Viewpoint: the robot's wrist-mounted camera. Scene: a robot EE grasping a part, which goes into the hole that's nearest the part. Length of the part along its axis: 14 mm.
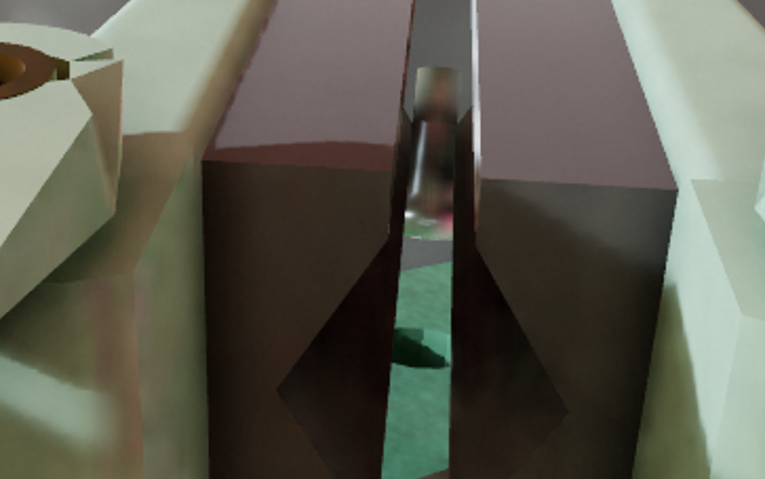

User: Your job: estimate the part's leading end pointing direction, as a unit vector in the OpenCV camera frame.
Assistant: [-0.09, 0.99, -0.07]
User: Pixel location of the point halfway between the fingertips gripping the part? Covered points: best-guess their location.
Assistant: (439, 41)
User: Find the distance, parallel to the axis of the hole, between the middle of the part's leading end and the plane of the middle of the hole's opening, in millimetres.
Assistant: 9.4 mm
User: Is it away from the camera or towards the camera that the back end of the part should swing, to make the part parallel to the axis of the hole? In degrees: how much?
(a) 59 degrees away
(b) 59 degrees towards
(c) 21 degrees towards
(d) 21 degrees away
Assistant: c
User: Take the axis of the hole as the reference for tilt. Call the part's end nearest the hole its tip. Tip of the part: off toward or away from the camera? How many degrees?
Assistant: Toward, 21°
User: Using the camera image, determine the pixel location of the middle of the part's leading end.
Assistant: (425, 238)
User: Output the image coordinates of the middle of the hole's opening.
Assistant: (419, 347)
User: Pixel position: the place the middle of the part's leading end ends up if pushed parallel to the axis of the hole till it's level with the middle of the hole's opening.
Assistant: (415, 347)
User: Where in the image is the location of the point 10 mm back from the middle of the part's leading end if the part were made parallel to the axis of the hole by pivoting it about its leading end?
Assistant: (436, 115)
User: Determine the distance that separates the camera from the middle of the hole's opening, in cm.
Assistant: 10.3 cm
